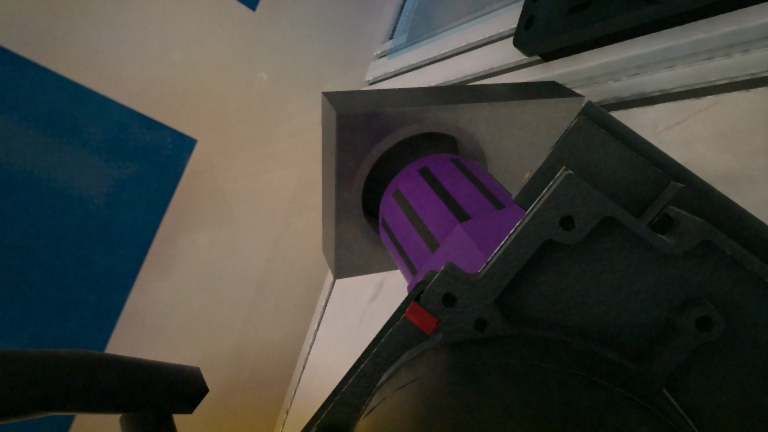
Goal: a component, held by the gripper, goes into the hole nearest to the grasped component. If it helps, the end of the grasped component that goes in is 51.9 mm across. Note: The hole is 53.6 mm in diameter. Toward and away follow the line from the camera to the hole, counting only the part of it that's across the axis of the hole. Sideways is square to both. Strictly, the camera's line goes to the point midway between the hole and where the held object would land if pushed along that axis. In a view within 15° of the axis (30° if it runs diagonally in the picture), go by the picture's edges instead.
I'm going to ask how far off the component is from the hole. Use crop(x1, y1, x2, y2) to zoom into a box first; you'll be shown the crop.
crop(340, 70, 540, 270)
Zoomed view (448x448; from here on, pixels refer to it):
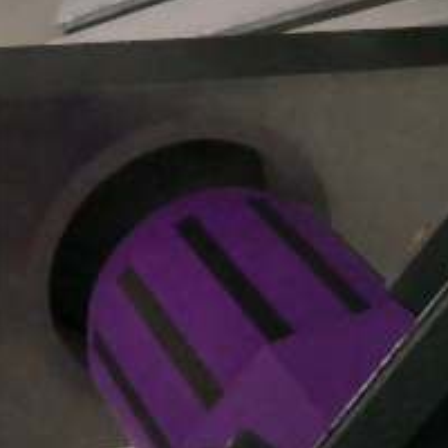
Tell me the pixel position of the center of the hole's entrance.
[183, 271]
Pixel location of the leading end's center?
[202, 296]
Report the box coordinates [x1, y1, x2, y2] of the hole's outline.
[48, 140, 310, 389]
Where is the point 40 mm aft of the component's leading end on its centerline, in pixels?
[303, 423]
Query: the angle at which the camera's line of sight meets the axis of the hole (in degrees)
37 degrees
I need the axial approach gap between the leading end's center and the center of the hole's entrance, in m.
0.004 m
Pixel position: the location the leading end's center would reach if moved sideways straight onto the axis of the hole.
[191, 281]
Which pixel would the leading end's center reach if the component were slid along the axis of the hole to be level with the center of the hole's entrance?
[194, 286]
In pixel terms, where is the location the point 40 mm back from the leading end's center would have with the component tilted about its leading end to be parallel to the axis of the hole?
[298, 413]
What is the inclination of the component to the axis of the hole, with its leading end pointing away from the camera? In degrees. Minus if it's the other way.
-4
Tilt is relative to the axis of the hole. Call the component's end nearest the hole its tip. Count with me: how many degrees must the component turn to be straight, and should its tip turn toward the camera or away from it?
4 degrees, away from the camera.
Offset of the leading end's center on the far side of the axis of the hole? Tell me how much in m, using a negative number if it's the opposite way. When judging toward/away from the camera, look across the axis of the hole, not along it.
0.004
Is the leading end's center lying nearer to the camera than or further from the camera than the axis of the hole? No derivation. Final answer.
Further
